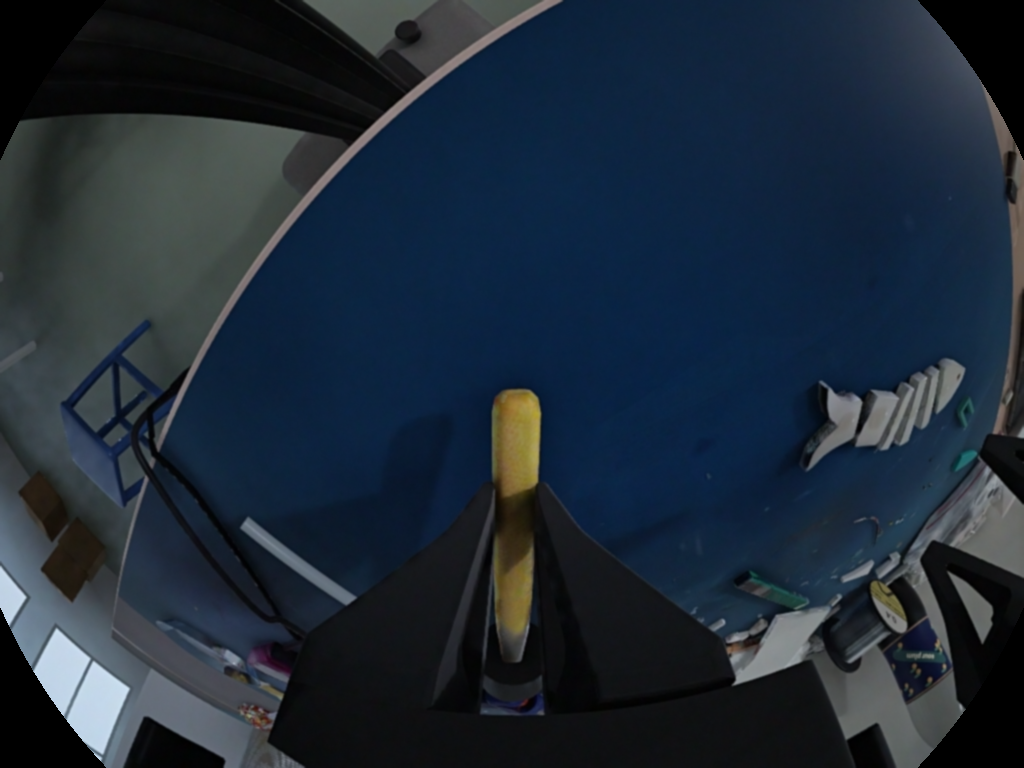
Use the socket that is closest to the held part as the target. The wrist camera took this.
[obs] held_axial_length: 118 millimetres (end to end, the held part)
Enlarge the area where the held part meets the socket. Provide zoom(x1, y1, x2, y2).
zoom(460, 610, 560, 710)
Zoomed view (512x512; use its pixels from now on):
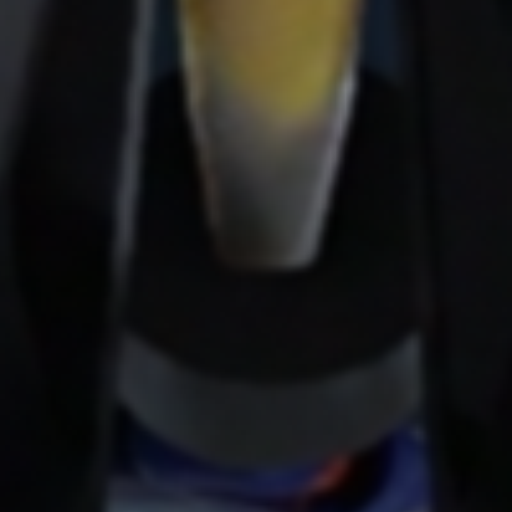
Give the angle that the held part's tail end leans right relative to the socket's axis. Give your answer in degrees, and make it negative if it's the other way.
0
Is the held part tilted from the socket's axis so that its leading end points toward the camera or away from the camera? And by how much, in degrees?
Toward, 13°
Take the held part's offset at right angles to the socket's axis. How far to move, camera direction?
5 mm away from the camera.
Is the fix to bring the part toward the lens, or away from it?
Away from the lens, 5 mm.
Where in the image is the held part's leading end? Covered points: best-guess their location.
[266, 250]
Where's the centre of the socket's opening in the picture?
[274, 209]
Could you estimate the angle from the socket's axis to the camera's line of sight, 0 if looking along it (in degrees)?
22°
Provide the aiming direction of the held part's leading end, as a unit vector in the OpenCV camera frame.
[-0.01, 0.96, 0.27]
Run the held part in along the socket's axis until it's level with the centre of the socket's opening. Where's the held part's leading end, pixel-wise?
[266, 256]
